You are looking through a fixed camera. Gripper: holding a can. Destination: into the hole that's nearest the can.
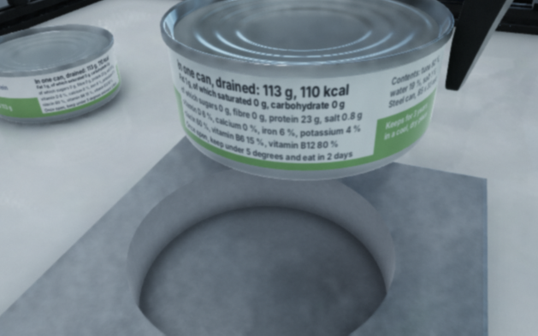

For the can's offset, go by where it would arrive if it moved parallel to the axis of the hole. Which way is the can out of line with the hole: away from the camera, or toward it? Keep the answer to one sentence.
It is out of line away from the camera.
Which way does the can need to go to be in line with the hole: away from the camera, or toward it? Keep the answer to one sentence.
It needs to go toward the camera.
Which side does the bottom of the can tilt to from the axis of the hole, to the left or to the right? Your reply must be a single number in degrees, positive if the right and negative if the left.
0
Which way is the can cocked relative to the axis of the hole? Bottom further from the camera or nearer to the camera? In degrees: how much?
0°
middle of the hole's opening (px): [260, 240]
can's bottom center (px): [302, 114]
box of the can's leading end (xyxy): [184, 68, 424, 184]
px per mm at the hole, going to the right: 3.1
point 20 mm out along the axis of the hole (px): [258, 192]
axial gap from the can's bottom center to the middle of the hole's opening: 2.98 cm
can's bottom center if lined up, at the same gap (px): [256, 165]
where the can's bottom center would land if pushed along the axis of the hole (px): [301, 183]
